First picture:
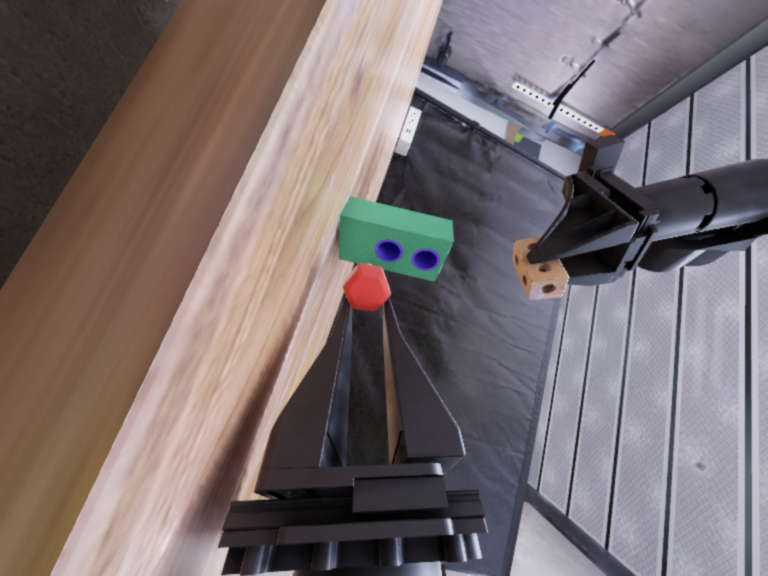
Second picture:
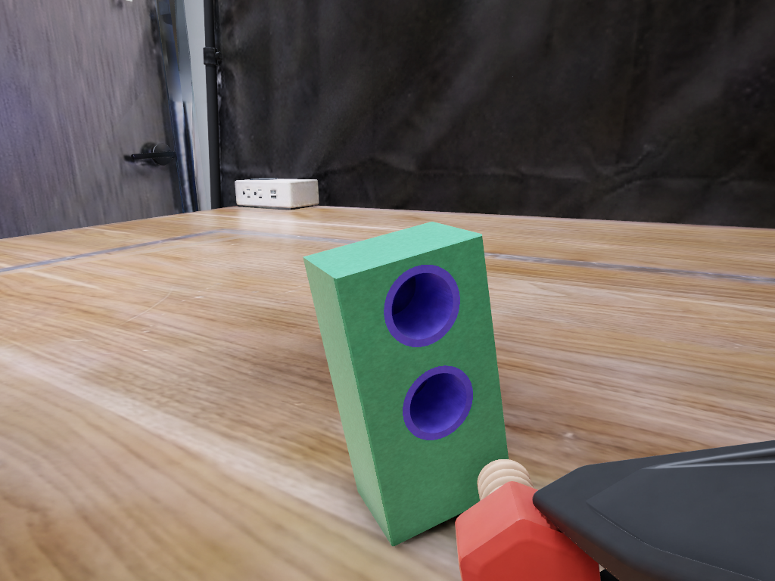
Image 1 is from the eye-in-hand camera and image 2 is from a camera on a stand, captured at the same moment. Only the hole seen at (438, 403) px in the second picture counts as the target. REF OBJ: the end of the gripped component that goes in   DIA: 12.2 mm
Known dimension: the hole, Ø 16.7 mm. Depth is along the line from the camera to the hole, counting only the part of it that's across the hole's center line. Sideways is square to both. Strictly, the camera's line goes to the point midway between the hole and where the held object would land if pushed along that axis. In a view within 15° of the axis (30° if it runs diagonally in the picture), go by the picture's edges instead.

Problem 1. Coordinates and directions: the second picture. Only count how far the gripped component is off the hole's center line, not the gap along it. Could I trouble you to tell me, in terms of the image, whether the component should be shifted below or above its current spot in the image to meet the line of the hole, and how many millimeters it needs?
Above, 3.7 mm
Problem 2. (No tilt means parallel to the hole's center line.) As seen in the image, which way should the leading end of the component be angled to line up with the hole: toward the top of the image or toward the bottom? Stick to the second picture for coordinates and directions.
bottom
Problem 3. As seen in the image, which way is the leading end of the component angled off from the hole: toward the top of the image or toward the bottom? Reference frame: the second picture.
top
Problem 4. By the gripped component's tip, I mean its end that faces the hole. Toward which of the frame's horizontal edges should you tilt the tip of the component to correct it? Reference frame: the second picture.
Toward the bottom edge
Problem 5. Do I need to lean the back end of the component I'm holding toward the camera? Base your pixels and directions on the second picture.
No.
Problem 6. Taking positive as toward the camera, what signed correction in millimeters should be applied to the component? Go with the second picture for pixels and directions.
+11.1 mm
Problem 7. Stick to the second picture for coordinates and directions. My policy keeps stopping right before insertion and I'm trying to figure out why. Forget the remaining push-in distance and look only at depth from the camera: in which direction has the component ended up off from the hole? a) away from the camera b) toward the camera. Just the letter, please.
a
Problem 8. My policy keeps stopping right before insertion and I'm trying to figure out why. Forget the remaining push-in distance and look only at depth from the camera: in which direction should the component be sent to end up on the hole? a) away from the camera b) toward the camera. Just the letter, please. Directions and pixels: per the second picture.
b
